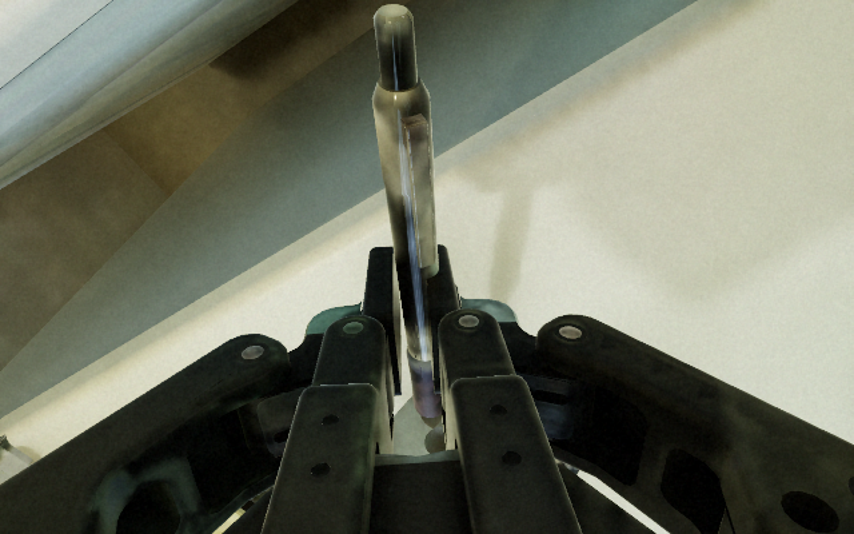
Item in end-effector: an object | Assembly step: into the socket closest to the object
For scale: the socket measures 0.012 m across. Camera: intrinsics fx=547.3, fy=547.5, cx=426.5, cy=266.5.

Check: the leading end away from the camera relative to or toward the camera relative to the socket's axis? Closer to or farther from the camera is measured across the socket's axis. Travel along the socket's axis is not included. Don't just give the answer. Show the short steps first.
Leading end at (432, 424), socket at (440, 441)
Gap along the axis ≈ 17.9 mm
Pushed straight in, it lands at (438, 446)
Its miss has a component of 3.8 px toward the camera
Scale that way ≈ 2.55 px/mm
Offset = 3.8 / 2.55 = 1.5 mm
Answer: Toward
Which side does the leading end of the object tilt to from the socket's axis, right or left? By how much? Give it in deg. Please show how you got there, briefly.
Leading end at (432, 424)
50 mm back along its center line: (425, 343)
If it were straight, that would be at (411, 346)
The difference has a component of 14.1 px right
At about 3.55 px/mm, that's 14.1 / 3.55 = 4.0 mm
Its rear end leans asin(4.0 / 50) = 5° that way, so its leading end points left
Answer: 5° left
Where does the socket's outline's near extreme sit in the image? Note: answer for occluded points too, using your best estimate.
(444, 456)
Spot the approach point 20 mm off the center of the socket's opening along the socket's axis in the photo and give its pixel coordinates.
(434, 417)
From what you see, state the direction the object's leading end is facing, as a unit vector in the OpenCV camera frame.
[0.05, 0.67, 0.74]
